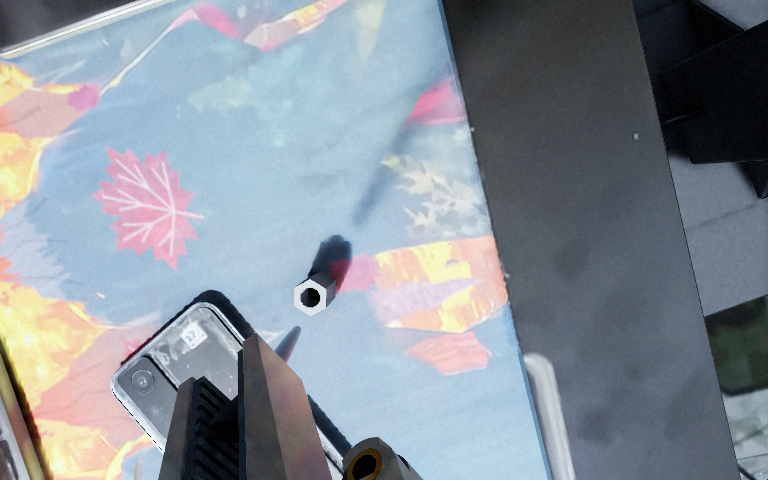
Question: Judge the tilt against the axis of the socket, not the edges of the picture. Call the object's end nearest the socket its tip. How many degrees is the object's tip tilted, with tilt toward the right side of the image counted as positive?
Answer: -7°

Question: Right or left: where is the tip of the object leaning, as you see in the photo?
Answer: left

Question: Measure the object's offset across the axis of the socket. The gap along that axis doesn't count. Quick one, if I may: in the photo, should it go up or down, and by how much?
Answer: Up, 8 mm

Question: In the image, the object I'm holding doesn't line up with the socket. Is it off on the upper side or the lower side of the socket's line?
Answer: lower

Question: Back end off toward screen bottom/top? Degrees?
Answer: Toward screen top, 3°

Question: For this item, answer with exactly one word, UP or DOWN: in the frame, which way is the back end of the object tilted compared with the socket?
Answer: UP
